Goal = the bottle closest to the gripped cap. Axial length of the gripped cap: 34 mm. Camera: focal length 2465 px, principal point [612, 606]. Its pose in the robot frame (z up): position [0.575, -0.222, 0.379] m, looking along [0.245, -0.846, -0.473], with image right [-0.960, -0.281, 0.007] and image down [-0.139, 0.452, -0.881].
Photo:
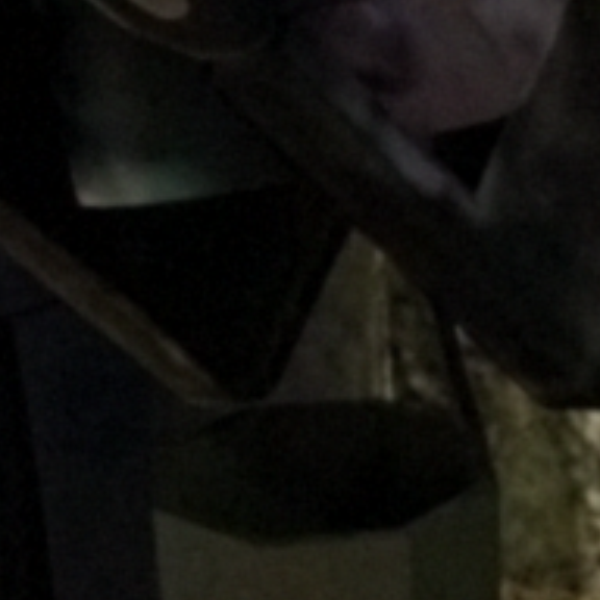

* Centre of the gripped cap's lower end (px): [308, 153]
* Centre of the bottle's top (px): [324, 467]
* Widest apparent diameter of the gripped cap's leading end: 465 px
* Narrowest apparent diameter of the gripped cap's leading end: 47 px
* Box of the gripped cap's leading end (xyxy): [78, 104, 534, 208]
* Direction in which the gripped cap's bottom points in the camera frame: [0.18, 0.94, 0.30]
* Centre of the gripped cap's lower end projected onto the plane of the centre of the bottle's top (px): [325, 467]
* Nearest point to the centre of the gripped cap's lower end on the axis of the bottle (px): [307, 154]

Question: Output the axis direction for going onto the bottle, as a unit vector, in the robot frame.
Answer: [0.00, 0.00, -1.00]

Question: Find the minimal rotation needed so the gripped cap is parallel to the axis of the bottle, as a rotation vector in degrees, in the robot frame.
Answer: [-7, -14, 0]

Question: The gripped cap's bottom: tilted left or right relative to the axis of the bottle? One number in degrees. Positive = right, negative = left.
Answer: +9.6

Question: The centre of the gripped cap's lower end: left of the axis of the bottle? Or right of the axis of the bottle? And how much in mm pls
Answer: 0 mm

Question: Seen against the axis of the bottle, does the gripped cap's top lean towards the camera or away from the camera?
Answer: Away

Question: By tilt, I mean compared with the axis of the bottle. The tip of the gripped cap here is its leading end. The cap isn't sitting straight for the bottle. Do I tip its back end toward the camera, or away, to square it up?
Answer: Toward
